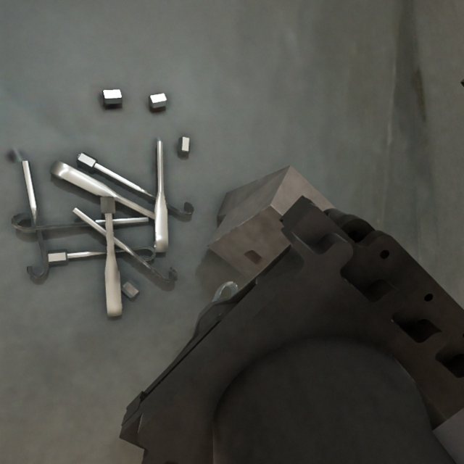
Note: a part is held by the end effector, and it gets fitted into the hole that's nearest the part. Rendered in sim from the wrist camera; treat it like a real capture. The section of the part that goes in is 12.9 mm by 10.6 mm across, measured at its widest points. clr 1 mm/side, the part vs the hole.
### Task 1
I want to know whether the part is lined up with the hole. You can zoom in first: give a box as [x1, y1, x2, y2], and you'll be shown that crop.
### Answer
[190, 210, 290, 310]
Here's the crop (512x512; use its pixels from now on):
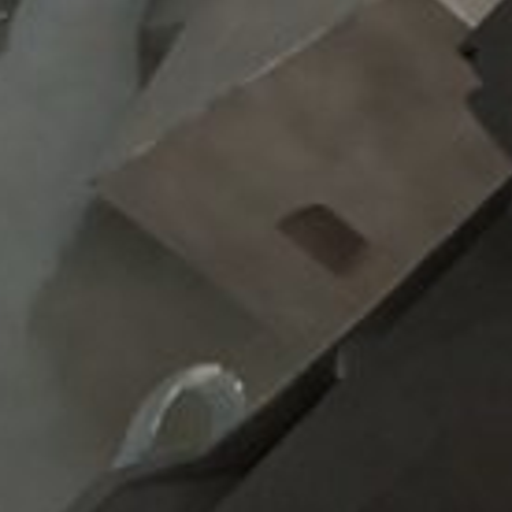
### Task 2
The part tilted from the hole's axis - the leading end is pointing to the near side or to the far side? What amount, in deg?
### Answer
near side, 4°
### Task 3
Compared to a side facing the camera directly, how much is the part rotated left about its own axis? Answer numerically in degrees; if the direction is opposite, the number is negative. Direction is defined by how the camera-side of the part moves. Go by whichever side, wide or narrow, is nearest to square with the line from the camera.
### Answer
-12
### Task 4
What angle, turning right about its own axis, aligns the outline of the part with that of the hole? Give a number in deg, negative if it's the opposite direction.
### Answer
+9
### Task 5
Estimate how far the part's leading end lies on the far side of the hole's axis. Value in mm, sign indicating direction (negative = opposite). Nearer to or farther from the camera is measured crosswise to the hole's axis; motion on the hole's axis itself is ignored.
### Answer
+3.2
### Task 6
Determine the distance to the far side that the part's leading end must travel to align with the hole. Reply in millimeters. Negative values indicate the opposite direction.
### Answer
-3.2
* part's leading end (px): [215, 374]
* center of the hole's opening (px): [331, 242]
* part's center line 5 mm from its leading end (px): [200, 405]
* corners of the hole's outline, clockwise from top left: [269, 223], [317, 199], [394, 262], [344, 282]
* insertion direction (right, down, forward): [0.42, -0.72, 0.55]
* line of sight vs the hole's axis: 59°
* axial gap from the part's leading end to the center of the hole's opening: 25.5 mm
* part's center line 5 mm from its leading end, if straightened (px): [200, 404]
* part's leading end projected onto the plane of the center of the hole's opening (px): [287, 233]
